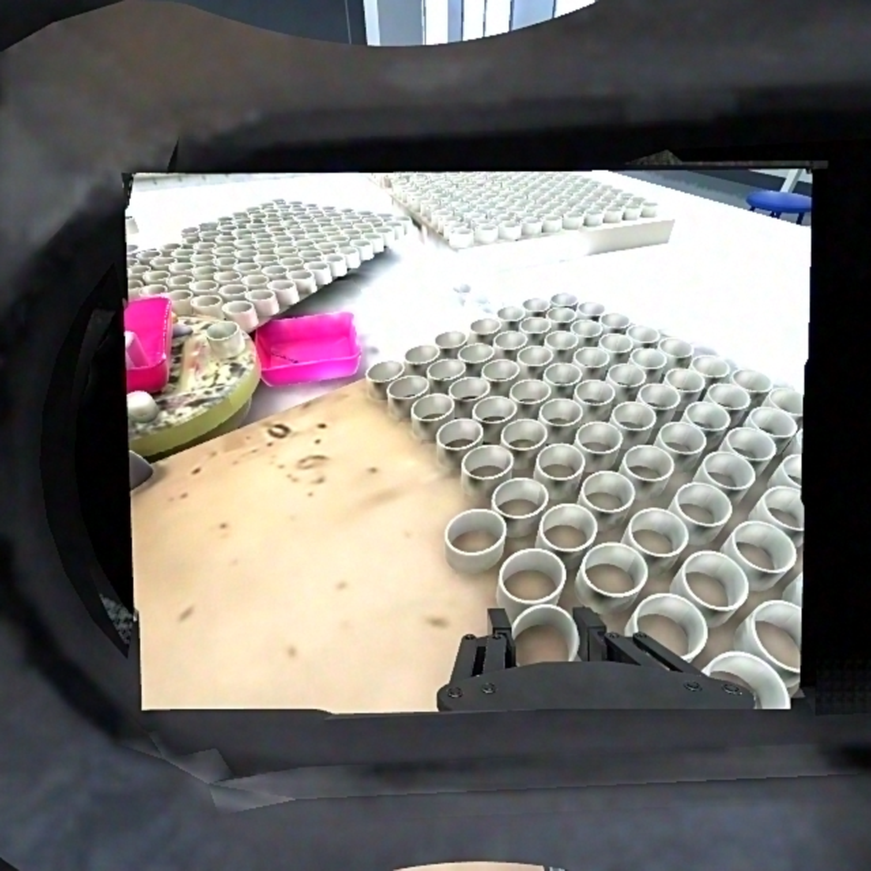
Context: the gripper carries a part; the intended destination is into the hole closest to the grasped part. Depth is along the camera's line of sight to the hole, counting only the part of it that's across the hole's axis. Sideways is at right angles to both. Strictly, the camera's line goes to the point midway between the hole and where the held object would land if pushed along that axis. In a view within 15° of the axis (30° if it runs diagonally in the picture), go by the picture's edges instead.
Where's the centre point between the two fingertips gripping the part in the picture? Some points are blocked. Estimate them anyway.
(117, 231)

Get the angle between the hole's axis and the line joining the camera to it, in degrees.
75°

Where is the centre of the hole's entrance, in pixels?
(125, 248)

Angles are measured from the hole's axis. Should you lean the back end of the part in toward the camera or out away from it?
toward

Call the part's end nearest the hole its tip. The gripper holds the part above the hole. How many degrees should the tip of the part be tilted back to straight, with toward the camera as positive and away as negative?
-4°

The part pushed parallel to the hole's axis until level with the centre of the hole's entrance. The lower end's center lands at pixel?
(134, 247)

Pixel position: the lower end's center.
(127, 232)

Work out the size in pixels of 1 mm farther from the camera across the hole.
0.2

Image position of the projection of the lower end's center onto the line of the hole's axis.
(118, 233)
